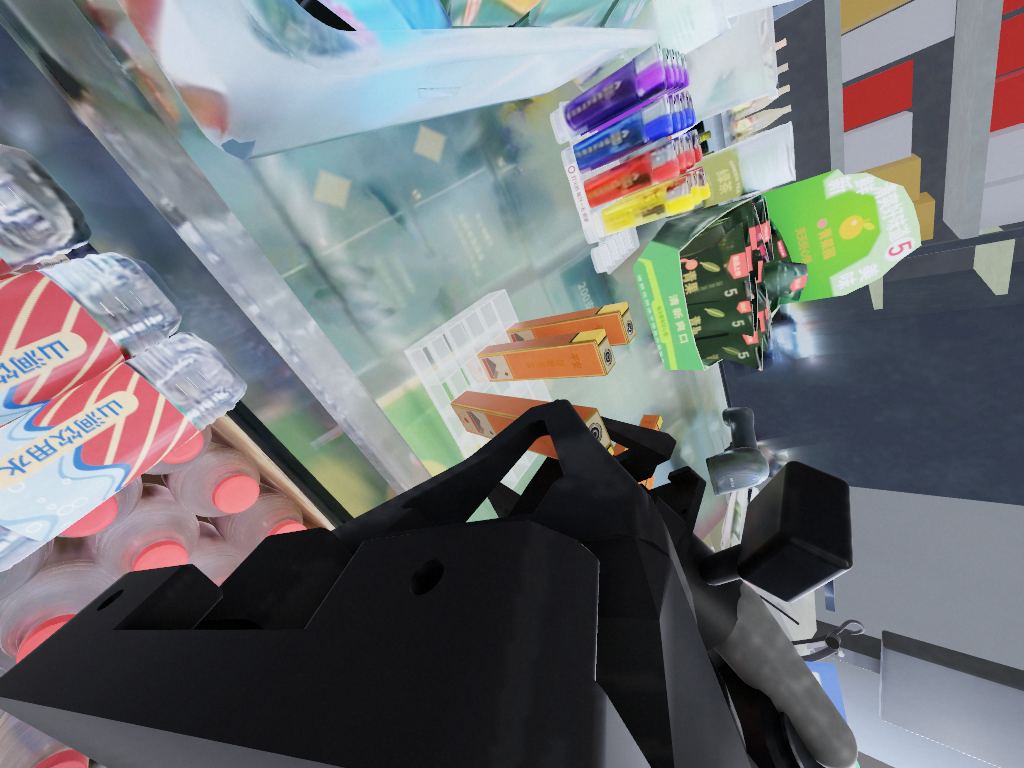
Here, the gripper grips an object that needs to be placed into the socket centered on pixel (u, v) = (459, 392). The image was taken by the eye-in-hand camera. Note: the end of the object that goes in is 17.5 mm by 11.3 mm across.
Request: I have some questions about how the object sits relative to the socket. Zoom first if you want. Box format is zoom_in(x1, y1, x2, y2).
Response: zoom_in(410, 350, 550, 490)
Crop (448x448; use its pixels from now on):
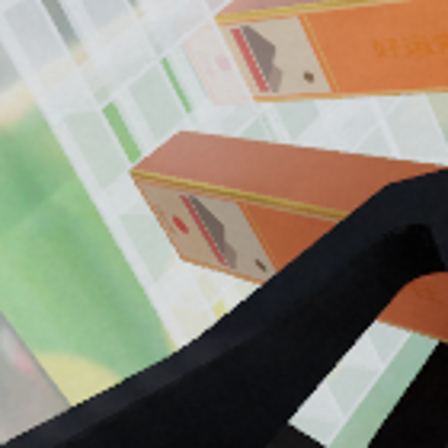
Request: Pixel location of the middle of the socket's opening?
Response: x=156, y=136
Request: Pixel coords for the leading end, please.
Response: x=181, y=195
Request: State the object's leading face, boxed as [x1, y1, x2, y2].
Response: [124, 127, 233, 262]
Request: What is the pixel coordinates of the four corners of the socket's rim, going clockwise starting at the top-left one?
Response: x=102, y=109, x=157, y=63, x=207, y=160, x=156, y=209
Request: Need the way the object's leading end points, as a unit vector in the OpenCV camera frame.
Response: [-0.60, -0.05, 0.80]
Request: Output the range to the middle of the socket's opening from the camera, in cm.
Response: 18.6 cm
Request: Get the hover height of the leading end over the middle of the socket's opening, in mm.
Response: 5.9
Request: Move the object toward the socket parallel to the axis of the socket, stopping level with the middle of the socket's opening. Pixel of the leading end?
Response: x=155, y=194
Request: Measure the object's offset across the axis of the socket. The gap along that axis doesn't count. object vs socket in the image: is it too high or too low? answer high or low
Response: low
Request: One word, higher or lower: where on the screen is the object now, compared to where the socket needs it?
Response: lower
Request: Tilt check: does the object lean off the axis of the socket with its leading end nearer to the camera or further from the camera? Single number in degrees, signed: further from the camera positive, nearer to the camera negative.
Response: +12
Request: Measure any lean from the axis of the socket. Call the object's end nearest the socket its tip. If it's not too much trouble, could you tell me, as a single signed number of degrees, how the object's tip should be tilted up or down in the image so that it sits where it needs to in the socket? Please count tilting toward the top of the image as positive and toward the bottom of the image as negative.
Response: -5°
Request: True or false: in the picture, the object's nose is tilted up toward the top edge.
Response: True
